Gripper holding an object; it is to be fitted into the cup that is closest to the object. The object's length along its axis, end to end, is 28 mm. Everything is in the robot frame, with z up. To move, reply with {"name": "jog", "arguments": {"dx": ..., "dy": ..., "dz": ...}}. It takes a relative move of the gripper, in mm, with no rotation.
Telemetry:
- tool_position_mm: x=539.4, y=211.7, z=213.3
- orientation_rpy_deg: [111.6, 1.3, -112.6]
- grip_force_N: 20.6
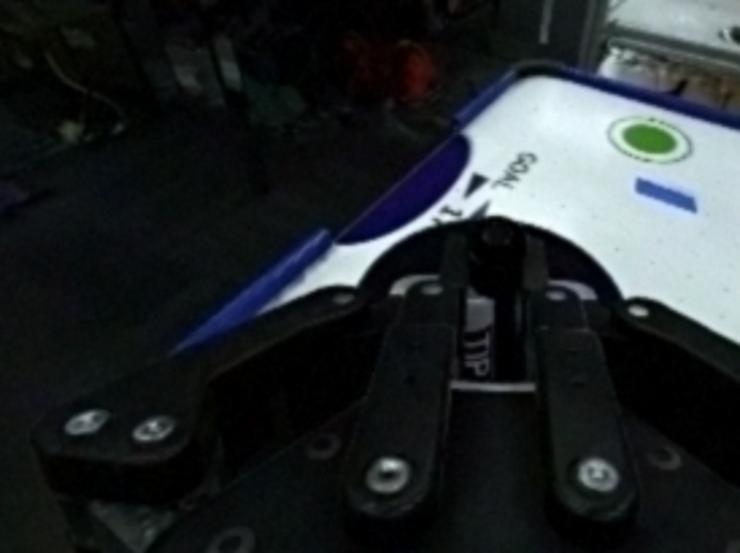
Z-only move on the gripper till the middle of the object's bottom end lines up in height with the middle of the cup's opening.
{"name": "jog", "arguments": {"dx": 0.0, "dy": 0.0, "dz": -4.9}}
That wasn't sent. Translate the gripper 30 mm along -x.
{"name": "jog", "arguments": {"dx": -30.0, "dy": 0.0, "dz": 0.0}}
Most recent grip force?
20.6 N
